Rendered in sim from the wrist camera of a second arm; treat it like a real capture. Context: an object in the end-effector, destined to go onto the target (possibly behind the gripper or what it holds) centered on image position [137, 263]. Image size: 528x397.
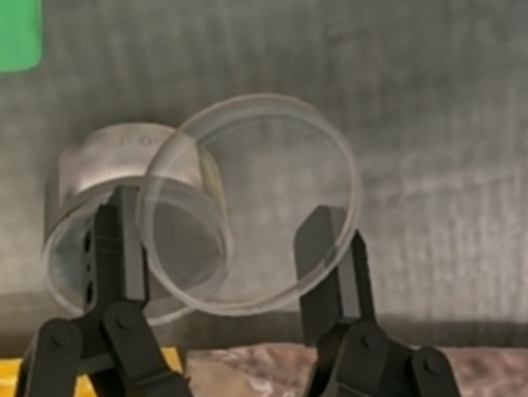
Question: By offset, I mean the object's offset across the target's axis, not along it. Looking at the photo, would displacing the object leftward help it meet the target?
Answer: Yes
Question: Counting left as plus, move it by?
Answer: 33.1 mm
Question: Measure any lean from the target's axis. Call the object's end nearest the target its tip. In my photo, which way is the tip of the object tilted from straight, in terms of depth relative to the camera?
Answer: Away from the camera
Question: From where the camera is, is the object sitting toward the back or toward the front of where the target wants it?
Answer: front
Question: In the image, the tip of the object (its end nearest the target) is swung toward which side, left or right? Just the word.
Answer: left
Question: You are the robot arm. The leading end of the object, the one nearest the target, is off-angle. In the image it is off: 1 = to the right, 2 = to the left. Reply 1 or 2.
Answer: 2
